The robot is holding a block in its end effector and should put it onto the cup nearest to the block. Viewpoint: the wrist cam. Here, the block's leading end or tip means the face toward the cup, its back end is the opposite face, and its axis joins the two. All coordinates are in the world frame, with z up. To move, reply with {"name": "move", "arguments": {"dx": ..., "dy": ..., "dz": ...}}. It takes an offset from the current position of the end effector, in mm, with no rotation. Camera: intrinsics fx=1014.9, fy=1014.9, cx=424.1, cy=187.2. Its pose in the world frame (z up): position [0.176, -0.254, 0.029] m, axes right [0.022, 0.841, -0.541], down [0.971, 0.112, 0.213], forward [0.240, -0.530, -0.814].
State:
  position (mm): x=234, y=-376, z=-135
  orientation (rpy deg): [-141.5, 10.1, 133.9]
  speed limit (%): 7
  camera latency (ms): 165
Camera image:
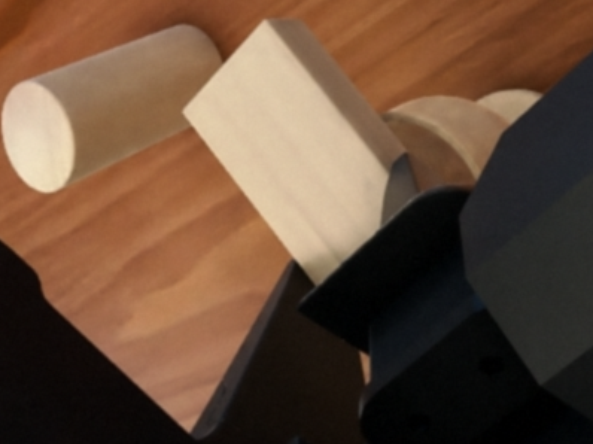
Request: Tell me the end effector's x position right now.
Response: 234 mm
